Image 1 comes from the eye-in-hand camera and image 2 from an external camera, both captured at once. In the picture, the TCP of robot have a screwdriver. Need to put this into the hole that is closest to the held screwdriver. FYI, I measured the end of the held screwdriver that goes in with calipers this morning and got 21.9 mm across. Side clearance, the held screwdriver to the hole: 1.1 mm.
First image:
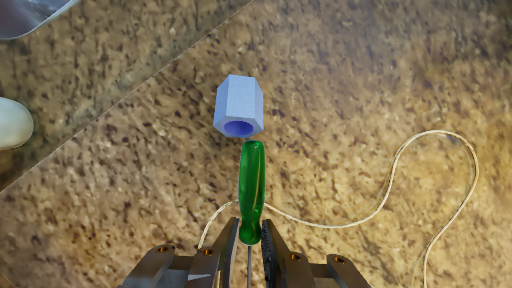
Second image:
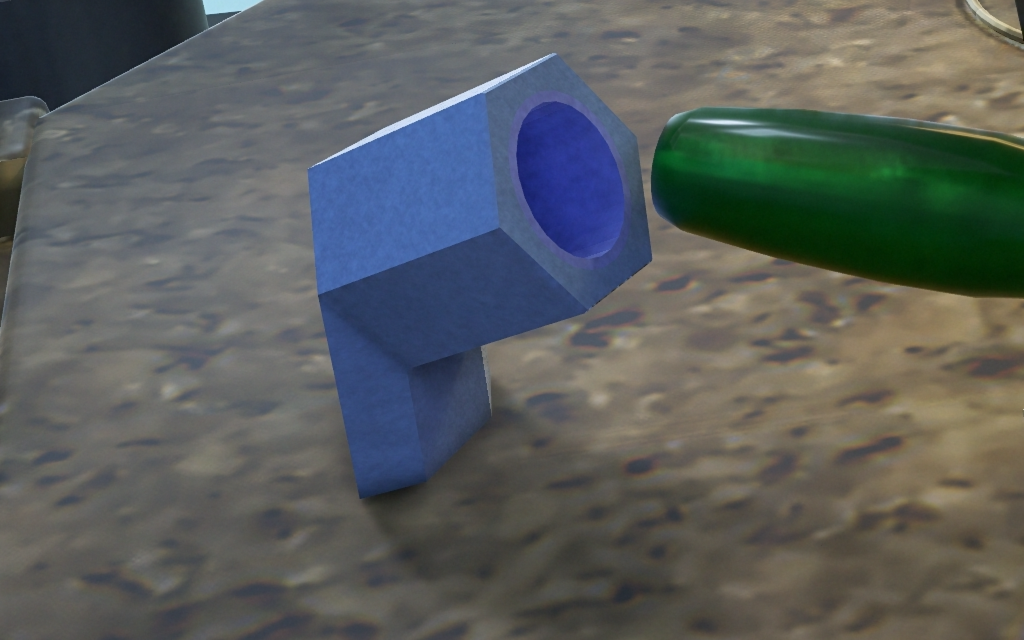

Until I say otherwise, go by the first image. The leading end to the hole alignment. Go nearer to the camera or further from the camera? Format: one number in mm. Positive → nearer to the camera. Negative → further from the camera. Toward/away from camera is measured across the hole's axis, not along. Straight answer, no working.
6
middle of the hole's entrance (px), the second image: (572, 179)
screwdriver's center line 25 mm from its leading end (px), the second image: (820, 189)
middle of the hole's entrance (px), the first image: (238, 128)
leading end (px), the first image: (253, 140)
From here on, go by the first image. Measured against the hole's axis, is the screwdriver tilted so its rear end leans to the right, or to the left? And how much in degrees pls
0 deg
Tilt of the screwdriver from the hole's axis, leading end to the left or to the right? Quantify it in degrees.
0 deg
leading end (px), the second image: (663, 165)
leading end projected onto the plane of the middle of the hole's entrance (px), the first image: (253, 132)
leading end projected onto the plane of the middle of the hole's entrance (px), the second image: (626, 178)
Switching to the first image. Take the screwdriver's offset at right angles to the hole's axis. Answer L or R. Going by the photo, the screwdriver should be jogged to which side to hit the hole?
L
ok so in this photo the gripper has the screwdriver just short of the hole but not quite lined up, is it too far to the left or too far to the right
too far to the right
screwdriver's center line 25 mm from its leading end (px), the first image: (252, 169)
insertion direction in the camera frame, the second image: [-0.73, 0.24, 0.64]
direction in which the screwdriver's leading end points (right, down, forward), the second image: [-0.87, -0.18, 0.46]
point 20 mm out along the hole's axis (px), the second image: (679, 138)
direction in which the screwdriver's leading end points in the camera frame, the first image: [0.03, -1.00, -0.08]
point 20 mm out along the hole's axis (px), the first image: (237, 151)
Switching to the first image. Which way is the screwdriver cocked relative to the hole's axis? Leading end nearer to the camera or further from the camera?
nearer
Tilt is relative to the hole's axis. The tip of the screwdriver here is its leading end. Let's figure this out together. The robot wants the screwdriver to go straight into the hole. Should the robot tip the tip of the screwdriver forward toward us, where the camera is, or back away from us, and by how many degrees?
Back away from us, 27 degrees.
